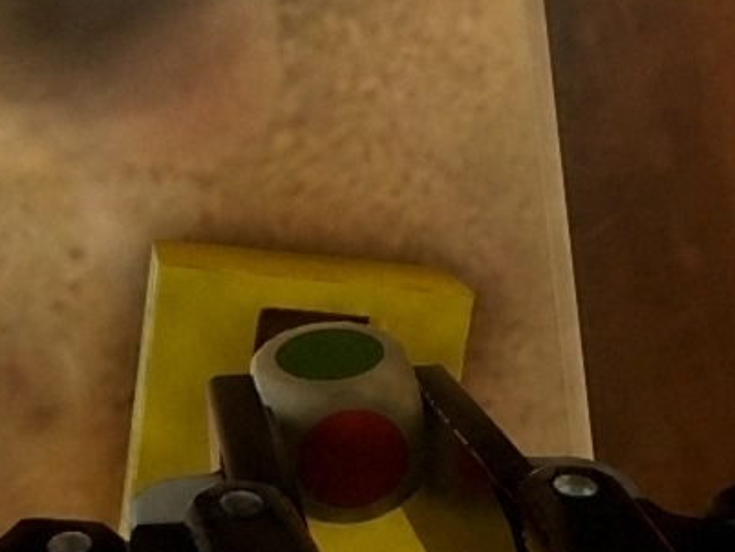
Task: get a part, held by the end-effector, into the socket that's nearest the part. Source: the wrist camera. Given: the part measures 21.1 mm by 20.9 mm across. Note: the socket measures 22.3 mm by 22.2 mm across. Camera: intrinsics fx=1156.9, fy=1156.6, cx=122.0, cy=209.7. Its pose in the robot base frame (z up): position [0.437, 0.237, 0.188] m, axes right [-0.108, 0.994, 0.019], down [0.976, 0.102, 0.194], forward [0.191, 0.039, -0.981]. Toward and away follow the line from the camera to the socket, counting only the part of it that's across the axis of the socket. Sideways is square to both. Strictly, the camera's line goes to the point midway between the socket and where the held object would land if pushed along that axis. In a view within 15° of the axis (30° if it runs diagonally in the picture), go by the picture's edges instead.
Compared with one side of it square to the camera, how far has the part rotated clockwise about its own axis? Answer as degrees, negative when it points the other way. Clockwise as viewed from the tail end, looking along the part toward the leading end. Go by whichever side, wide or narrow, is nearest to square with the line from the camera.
15
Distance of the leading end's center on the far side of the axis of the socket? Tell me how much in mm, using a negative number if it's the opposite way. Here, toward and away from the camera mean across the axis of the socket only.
-7.5
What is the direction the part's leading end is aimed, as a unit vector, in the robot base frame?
[-0.13, -0.03, -0.99]
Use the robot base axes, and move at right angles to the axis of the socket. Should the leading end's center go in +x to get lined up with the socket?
yes
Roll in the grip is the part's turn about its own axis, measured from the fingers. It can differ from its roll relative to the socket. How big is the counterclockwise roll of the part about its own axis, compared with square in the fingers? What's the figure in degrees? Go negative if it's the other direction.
6
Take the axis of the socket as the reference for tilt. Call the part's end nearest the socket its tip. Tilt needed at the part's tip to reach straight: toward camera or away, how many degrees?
Away, 7°
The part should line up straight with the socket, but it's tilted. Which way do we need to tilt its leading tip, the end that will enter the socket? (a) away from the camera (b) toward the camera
a
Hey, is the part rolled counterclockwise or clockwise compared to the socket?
counterclockwise
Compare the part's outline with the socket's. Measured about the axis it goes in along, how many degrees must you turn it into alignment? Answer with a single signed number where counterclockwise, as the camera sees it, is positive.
-15 degrees
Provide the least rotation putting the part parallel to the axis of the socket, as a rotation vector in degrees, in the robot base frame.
[2, -8, 0]
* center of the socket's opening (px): (315, 375)
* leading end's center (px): (320, 383)
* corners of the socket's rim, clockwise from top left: (259, 305), (389, 318), (370, 442), (242, 430)
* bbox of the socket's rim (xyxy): [242, 305, 389, 442]
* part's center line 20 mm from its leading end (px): (349, 454)
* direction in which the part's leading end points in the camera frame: [-0.03, -0.33, 0.94]
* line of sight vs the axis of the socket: 22 degrees
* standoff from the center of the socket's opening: 22.6 mm
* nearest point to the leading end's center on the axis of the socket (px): (342, 425)
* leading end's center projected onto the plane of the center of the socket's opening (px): (295, 338)
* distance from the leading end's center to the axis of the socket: 7.5 mm
